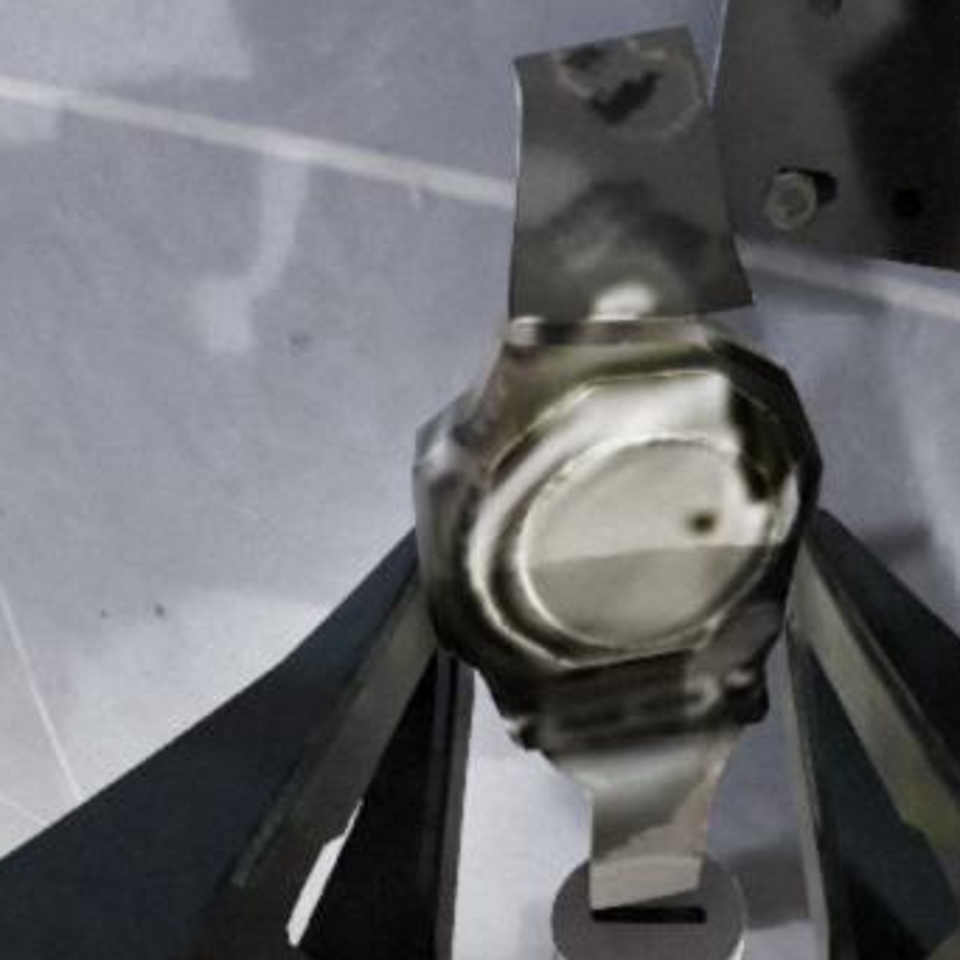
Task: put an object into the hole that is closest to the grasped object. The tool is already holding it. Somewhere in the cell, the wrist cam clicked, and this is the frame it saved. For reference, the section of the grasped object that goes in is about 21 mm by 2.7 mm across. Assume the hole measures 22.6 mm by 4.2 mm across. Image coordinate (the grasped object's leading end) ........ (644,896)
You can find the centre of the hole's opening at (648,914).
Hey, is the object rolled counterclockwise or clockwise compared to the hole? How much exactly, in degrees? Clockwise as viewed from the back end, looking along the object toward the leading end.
Counterclockwise, 17 degrees
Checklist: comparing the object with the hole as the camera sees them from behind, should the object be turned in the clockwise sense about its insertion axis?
Yes
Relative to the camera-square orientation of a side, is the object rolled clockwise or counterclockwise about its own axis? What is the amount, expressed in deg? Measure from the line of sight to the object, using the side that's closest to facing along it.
Counterclockwise, 11 degrees
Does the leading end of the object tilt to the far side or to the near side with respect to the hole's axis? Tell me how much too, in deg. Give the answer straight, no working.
0 degrees
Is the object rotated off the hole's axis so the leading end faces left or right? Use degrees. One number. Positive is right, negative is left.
0
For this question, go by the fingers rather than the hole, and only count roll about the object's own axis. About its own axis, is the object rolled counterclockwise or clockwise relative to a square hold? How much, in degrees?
Counterclockwise, 12 degrees
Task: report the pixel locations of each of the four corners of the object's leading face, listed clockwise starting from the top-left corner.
(590,903), (695,879), (698,888), (593,912)
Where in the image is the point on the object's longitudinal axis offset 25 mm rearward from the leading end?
(640,833)
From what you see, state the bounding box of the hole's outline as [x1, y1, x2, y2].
[590, 904, 706, 923]
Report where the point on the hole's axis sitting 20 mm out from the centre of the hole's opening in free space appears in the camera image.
(644,868)
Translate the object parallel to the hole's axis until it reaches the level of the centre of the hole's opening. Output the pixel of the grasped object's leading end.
(646,912)
